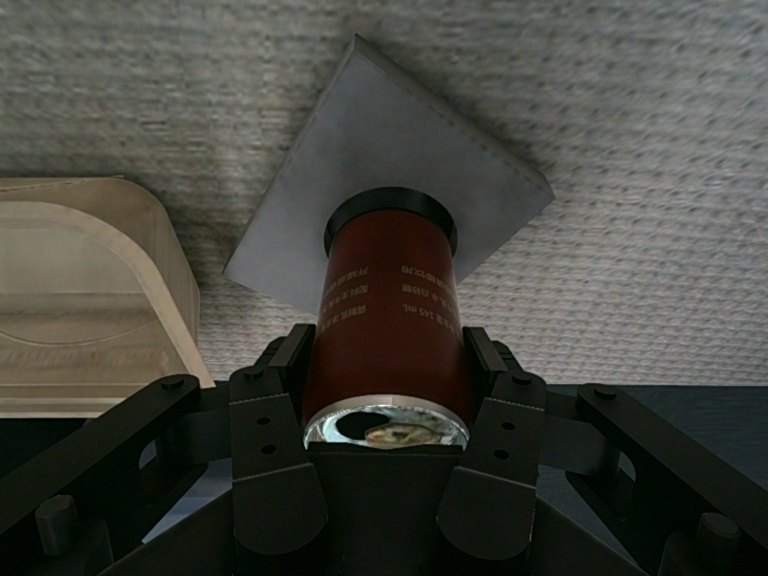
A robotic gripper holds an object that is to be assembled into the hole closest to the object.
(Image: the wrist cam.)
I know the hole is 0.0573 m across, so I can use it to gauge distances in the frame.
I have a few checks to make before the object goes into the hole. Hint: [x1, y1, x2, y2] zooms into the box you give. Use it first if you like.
[230, 90, 620, 480]
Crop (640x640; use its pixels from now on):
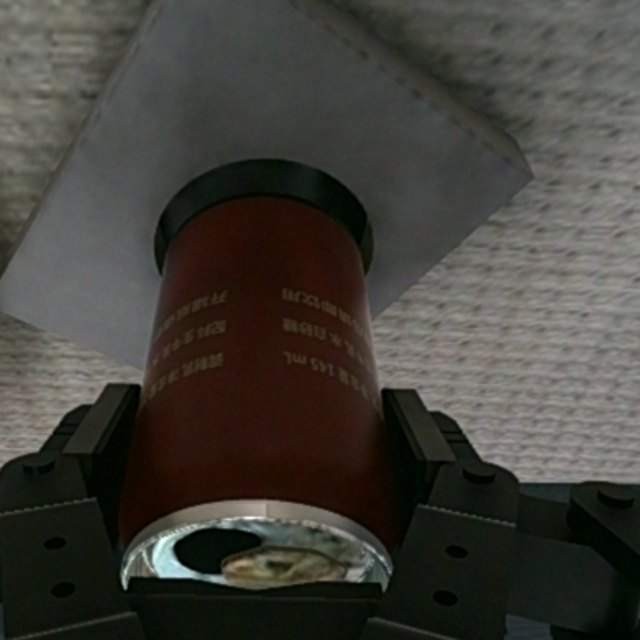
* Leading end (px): [263, 273]
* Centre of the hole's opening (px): [263, 254]
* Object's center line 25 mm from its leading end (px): [261, 339]
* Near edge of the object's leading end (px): [261, 189]
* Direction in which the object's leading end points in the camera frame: [0.02, -0.69, 0.72]
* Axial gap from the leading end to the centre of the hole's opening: 1 mm
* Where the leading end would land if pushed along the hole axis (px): [263, 270]
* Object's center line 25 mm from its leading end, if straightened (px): [264, 341]
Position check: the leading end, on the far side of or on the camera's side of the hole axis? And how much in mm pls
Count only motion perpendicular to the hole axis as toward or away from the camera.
6 mm to the far side
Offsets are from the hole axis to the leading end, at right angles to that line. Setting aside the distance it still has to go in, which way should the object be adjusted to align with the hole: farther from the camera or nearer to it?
Nearer
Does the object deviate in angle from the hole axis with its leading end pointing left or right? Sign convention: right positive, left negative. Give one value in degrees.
1
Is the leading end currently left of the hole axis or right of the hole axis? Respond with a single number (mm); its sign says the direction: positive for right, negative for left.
0
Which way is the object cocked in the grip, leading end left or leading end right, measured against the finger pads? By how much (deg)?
0°
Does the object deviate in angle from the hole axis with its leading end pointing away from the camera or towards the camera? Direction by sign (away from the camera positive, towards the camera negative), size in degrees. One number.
1
